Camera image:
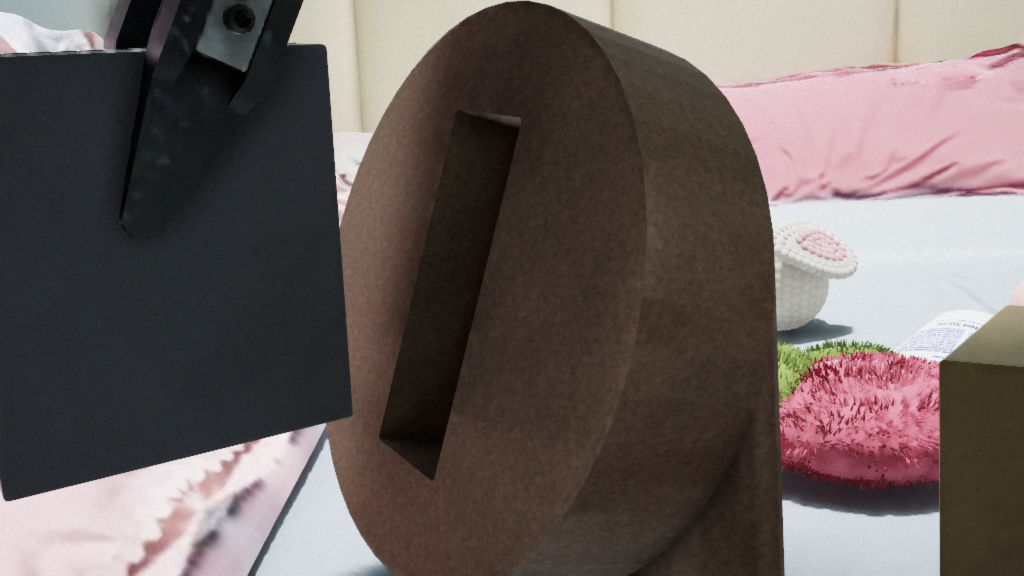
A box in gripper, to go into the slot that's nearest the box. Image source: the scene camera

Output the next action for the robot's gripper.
Swing the box's rear end 18.2° toward the top of the picture, pivoting on its leading end. Shift the box 7.9 mm toward the bottom of the picture and 13.1 mm nearer to the camera. Then push it straight in.

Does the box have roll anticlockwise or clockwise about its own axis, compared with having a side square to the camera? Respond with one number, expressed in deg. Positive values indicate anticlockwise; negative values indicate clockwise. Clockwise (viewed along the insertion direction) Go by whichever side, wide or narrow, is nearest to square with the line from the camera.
-12.3
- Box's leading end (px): [317, 229]
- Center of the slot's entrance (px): [445, 288]
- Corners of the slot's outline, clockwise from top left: [456, 109], [522, 117], [433, 482], [378, 438]
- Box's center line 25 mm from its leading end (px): [204, 244]
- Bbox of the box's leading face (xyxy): [279, 41, 355, 417]
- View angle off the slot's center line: 59.7°
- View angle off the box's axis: 69.3°
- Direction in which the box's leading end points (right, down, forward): [0.84, -0.16, 0.51]
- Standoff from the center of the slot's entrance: 27.4 mm
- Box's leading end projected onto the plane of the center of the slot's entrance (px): [424, 250]
